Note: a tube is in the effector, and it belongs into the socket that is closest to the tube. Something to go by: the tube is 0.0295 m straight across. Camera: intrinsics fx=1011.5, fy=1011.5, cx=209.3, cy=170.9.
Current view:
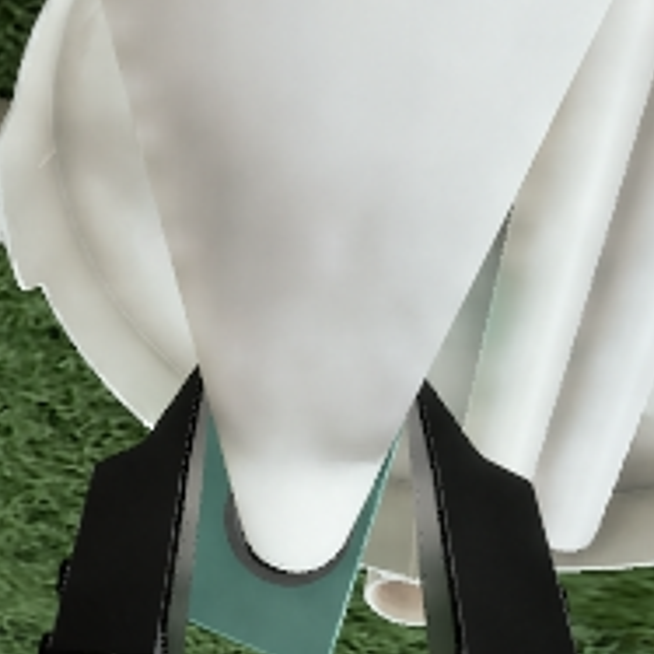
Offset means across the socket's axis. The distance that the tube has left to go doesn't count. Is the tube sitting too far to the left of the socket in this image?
No
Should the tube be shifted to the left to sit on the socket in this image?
Yes
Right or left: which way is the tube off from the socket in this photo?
It's off to the right.
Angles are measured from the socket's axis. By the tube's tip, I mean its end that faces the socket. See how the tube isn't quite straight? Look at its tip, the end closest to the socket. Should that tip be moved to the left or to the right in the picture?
Right
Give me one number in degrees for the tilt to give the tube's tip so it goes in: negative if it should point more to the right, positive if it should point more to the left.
-3°
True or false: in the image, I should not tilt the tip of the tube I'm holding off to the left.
True
